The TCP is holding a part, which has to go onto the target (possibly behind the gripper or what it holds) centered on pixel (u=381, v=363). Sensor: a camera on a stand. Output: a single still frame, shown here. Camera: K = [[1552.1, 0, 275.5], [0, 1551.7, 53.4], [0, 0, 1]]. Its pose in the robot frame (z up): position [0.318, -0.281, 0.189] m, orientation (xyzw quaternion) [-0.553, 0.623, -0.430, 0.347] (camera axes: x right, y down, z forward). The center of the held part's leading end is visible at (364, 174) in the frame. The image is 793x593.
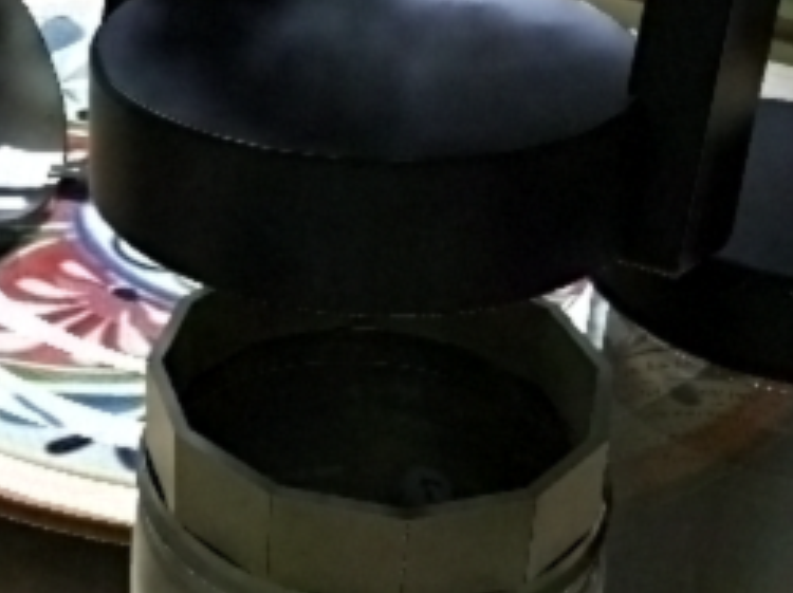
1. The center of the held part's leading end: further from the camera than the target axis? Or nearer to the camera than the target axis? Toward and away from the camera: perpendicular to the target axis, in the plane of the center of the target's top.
further
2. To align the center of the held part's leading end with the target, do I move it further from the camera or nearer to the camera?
nearer
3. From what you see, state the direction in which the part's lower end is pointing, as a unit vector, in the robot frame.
[-0.03, -0.02, -1.00]
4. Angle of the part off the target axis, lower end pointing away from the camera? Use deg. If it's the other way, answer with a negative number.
-1
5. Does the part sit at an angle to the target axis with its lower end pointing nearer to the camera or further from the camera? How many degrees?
1° nearer
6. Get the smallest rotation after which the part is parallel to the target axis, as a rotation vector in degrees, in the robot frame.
[1, -1, 0]
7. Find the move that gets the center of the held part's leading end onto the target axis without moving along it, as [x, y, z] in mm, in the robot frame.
[-2.6, -2.4, 0.0]
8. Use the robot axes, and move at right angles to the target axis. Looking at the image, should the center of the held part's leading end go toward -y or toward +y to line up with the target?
-y
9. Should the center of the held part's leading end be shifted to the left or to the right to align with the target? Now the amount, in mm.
3.0 mm right
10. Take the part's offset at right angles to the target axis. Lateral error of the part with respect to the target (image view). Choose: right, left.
Left
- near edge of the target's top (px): (371, 516)
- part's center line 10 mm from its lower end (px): (369, 74)
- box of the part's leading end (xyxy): [88, 70, 643, 318]
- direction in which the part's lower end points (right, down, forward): [-0.02, 0.93, 0.37]
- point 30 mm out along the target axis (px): (405, 79)
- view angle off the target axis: 56°
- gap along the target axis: 19.3 mm
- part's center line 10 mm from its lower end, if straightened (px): (371, 75)
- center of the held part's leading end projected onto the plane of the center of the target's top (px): (351, 350)
